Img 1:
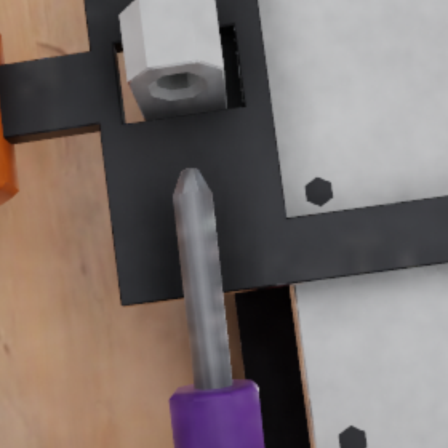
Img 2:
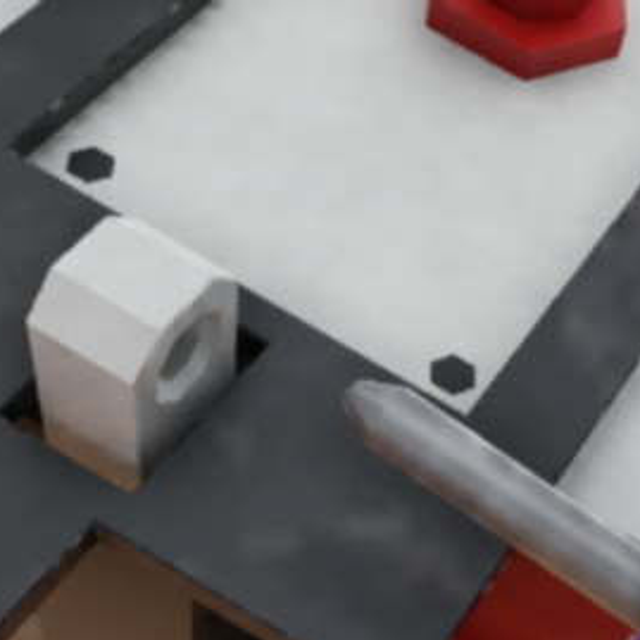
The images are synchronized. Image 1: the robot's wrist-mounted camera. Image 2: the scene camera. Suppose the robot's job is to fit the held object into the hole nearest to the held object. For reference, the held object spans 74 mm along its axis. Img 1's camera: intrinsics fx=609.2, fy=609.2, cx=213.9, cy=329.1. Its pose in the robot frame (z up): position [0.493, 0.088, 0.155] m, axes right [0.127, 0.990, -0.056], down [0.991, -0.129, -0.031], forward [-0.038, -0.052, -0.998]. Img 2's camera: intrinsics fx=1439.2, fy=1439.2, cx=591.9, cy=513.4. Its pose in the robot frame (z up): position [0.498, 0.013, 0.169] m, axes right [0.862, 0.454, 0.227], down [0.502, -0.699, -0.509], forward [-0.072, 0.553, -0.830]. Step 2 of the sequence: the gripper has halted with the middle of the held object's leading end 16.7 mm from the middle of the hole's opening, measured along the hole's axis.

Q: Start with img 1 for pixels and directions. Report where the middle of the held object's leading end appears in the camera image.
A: (189, 169)
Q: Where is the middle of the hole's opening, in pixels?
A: (178, 86)
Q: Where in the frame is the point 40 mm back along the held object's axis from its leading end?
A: (217, 421)
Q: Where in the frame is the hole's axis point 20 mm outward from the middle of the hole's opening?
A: (193, 202)
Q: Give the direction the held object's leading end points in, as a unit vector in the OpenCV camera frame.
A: [-0.11, -0.99, -0.06]
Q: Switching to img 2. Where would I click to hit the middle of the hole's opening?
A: (189, 356)
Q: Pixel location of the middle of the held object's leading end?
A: (349, 390)
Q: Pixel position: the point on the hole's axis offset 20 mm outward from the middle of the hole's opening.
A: (367, 462)
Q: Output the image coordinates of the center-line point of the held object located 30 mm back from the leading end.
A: (624, 578)
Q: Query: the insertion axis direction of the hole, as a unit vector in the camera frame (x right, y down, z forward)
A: [-0.86, -0.51, 0.06]
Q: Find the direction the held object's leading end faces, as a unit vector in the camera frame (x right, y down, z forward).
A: [-0.83, -0.56, 0.00]
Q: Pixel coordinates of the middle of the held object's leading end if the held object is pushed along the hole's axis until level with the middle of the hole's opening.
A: (193, 298)
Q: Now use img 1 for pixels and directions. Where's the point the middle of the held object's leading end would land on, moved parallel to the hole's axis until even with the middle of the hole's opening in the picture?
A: (176, 64)
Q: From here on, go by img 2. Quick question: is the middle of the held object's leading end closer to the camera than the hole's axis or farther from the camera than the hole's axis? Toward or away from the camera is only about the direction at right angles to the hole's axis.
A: Closer
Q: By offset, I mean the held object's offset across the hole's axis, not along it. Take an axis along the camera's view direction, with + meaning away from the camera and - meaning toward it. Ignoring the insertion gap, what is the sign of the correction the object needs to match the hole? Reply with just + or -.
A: +
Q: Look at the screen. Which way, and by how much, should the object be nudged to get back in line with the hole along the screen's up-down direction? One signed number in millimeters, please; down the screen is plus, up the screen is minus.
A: +4.8 mm
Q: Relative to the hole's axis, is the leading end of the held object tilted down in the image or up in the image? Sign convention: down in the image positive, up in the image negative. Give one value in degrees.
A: -4
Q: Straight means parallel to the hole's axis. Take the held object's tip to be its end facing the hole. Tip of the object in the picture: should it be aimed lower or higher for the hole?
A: lower
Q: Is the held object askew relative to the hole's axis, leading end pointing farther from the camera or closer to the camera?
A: Closer
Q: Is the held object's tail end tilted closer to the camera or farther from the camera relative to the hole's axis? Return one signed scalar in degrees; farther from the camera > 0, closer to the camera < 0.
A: 4
